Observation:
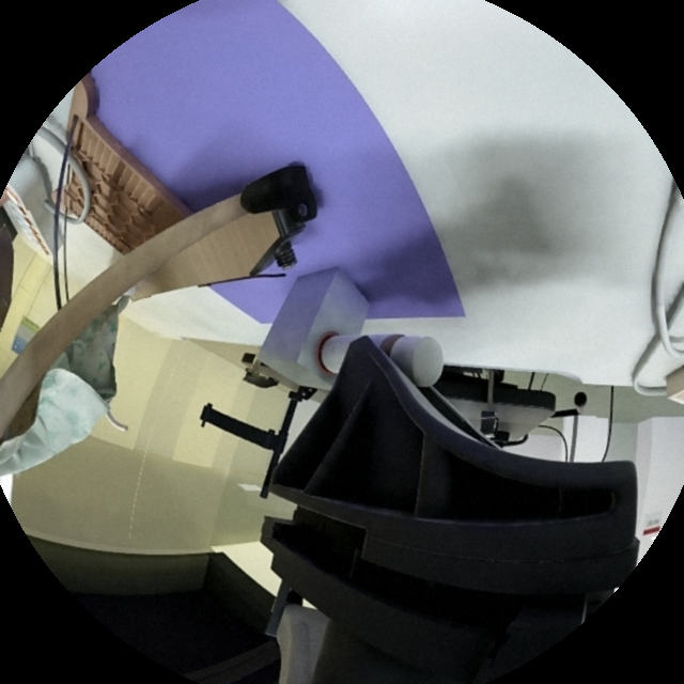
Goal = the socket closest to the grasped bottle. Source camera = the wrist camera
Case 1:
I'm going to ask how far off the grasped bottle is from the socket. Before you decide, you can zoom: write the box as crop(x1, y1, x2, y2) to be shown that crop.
crop(280, 220, 490, 430)
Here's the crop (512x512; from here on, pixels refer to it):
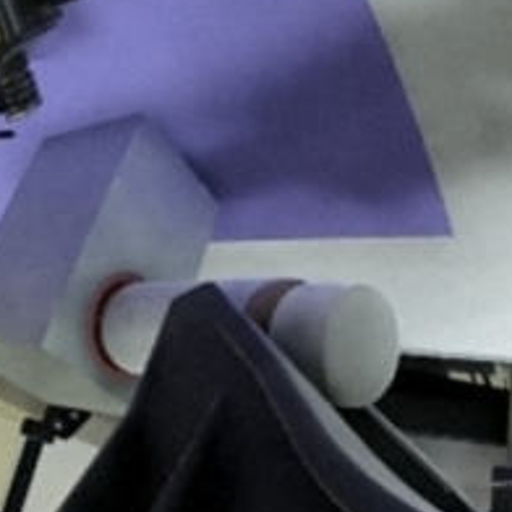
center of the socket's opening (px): (126, 326)
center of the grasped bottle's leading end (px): (135, 327)
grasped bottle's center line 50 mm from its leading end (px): (258, 337)
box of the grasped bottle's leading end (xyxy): [96, 284, 172, 370]
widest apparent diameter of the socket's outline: 92 px
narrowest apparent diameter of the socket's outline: 62 px
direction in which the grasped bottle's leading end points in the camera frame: [-0.51, 0.00, 0.86]
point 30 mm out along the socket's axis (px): (218, 329)
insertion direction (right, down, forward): [-0.77, 0.00, 0.64]
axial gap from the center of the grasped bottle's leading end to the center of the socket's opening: 4 mm
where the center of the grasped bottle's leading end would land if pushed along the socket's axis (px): (126, 327)
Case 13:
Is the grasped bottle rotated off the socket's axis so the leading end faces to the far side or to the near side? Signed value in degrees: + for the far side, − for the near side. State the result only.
+19
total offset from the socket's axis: 0 mm
